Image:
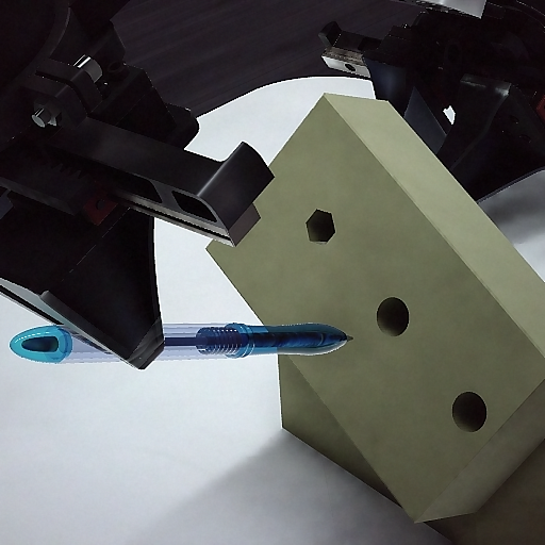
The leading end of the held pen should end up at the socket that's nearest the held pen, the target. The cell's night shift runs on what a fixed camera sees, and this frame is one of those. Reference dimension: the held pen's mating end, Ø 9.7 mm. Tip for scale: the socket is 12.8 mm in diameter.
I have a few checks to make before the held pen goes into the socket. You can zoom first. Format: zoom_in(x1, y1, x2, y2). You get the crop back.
zoom_in(250, 250, 430, 430)
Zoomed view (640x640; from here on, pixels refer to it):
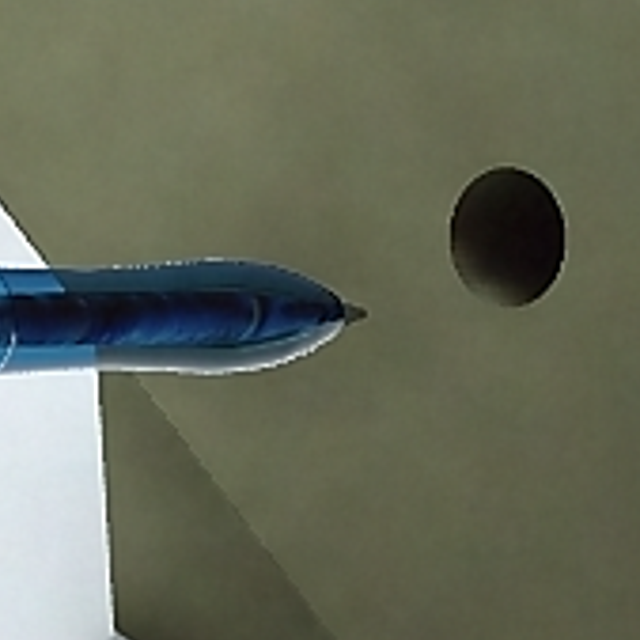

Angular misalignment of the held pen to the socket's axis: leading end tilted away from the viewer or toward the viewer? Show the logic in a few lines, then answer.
If it were straight, the held pen would be seen about 36° from end-on
It's seen about 39° from end-on
Its back end leans 39 - 36 = 3° away from the viewer, so its leading end points toward the viewer
Answer: toward

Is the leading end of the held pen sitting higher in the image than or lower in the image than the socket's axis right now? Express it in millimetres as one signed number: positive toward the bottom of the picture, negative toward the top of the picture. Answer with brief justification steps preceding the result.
Leading end at [365, 313], socket at [507, 237]
Gap along the axis ≈ 18.8 mm
Pushed straight in, it lands at [487, 308]
Its miss has a component of 70.3 px toward the bottom of the picture
Scale that way ≈ 11.05 px/mm
Offset = 70.3 / 11.05 = 6.4 mm
Answer: 6.4

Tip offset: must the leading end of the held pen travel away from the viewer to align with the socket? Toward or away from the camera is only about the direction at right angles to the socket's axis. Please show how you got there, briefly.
Leading end at [365, 313], socket at [507, 237]
Gap along the axis ≈ 18.8 mm
Pushed straight in, it lands at [487, 308]
Its miss has a component of 21.9 px away from the viewer
Scale that way ≈ 9.09 px/mm
Offset = 21.9 / 9.09 = 2.4 mm
Answer: no

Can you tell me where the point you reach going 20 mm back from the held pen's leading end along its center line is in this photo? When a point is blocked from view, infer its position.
[219, 316]

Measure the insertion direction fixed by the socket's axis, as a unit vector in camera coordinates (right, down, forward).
[0.62, 0.00, 0.78]

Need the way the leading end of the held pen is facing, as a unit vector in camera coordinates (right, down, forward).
[0.66, 0.01, 0.75]
